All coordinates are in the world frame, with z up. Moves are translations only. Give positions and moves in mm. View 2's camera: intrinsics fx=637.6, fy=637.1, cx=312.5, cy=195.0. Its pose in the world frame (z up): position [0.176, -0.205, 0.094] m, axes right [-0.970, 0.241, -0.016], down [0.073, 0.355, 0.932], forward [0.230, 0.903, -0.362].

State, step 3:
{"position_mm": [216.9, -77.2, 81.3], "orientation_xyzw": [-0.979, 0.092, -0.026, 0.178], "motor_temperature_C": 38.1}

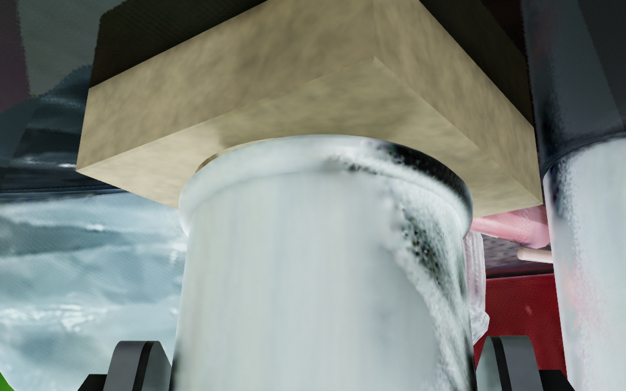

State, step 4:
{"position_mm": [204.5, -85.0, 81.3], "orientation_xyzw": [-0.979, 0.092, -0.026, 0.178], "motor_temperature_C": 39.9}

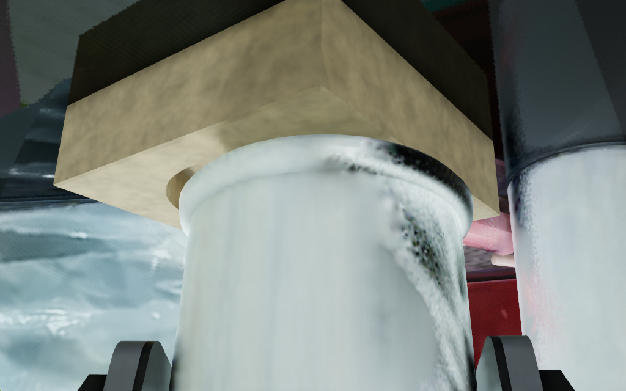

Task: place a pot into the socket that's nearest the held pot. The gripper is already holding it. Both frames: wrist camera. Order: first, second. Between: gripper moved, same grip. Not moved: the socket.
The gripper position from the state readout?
[204.5, -85.0, 81.3]
